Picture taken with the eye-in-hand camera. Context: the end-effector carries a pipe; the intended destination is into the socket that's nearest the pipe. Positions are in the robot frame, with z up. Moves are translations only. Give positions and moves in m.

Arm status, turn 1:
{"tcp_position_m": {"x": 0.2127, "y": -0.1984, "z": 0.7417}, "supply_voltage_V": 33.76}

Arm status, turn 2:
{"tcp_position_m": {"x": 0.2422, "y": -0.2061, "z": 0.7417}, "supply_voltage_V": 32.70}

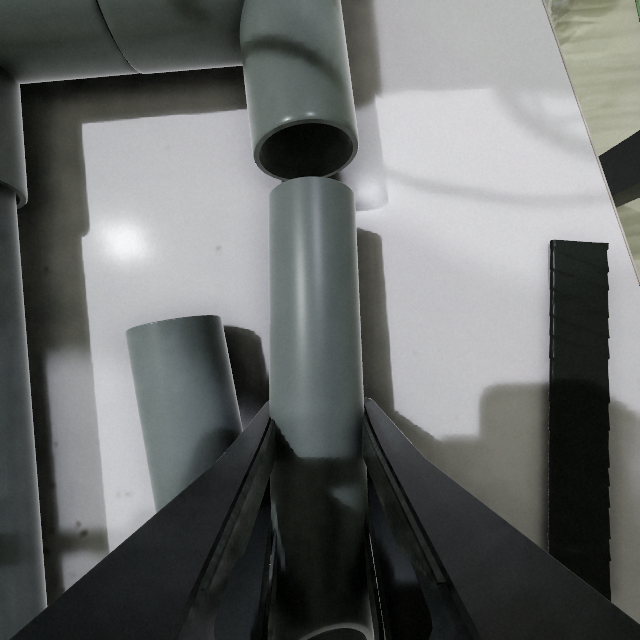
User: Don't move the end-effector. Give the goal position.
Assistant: {"x": 0.2422, "y": -0.2061, "z": 0.7417}
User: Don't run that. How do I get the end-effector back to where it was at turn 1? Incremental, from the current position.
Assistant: {"x": -0.0295, "y": 0.0077, "z": 0.0000}
